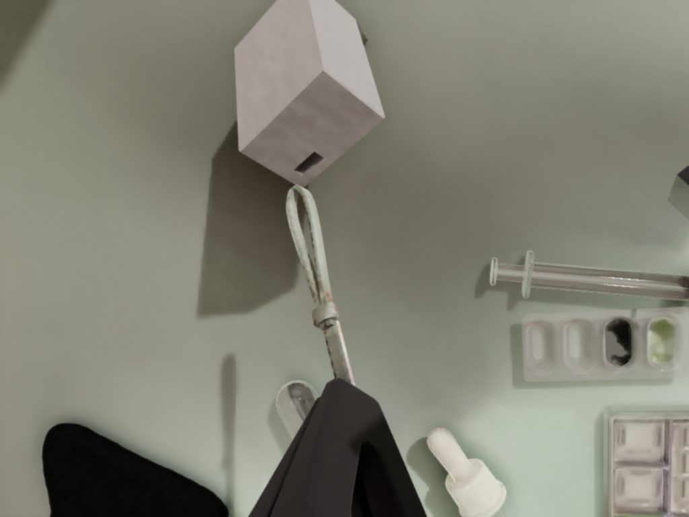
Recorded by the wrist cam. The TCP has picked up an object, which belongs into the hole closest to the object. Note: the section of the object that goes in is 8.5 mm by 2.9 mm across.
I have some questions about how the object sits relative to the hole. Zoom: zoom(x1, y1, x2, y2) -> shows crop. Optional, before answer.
zoom(150, 110, 380, 340)
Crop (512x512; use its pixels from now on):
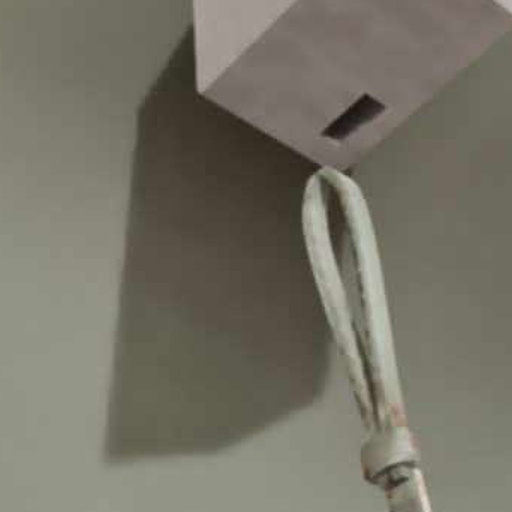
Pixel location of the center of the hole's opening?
(352, 121)
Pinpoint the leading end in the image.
(324, 176)
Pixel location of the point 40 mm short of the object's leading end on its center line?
(392, 452)
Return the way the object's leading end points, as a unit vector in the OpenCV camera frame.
[-0.23, -0.84, 0.49]
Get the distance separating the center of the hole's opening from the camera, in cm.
17.7 cm
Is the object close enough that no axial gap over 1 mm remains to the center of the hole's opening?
No
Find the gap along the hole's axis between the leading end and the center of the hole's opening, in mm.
16.1 mm
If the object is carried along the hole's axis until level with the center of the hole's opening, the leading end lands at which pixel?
(313, 92)
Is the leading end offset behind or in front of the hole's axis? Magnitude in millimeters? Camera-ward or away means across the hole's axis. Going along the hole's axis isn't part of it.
In front, 6.0 mm
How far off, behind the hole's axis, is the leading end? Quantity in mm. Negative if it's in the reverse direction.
-6.0
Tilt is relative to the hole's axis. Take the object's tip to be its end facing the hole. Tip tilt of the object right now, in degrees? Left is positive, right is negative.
+4.9°
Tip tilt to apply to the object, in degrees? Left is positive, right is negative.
-4.9°
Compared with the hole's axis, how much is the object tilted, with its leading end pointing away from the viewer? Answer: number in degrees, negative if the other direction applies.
-7.9
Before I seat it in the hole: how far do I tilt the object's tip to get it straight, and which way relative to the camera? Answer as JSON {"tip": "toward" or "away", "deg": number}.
{"tip": "away", "deg": 7.9}
